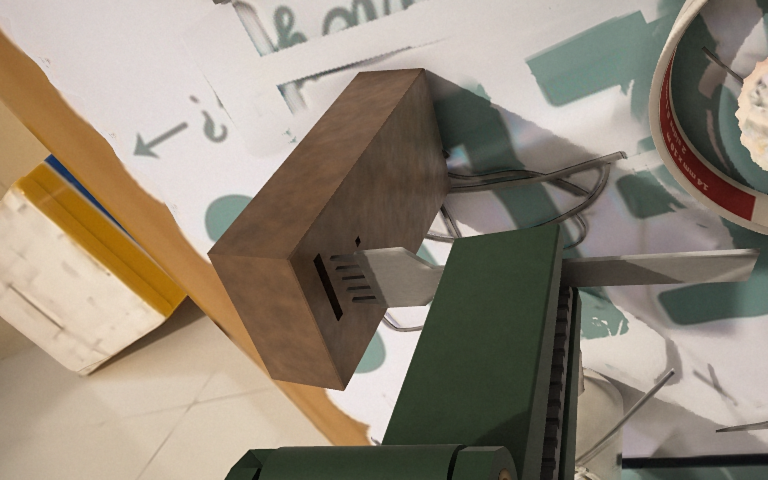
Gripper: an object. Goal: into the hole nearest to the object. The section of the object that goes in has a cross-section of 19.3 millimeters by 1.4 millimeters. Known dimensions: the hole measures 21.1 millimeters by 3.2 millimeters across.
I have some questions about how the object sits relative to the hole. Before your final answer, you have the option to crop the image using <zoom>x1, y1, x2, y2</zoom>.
<zoom>270, 170, 480, 380</zoom>
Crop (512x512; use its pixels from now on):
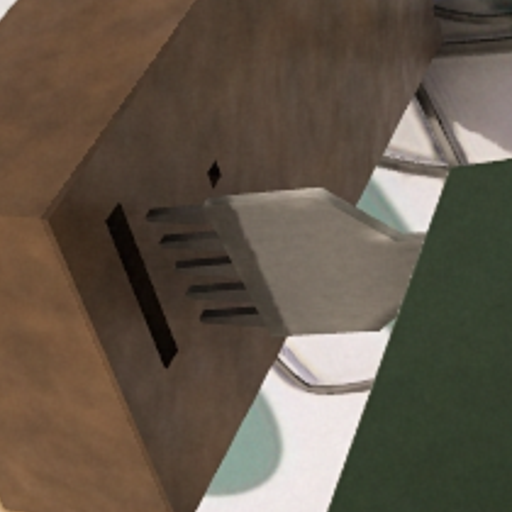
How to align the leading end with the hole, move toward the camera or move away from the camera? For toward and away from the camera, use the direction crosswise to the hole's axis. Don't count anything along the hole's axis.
toward
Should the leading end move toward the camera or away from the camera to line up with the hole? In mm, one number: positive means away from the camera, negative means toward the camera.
-3.2
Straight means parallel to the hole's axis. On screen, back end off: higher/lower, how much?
Higher, 6°
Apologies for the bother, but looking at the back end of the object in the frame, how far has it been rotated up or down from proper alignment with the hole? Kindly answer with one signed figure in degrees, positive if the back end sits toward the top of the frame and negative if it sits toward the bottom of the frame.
+6°
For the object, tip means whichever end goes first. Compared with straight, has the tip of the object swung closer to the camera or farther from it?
farther
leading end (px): [173, 267]
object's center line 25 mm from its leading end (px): [387, 260]
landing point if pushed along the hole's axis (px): [160, 266]
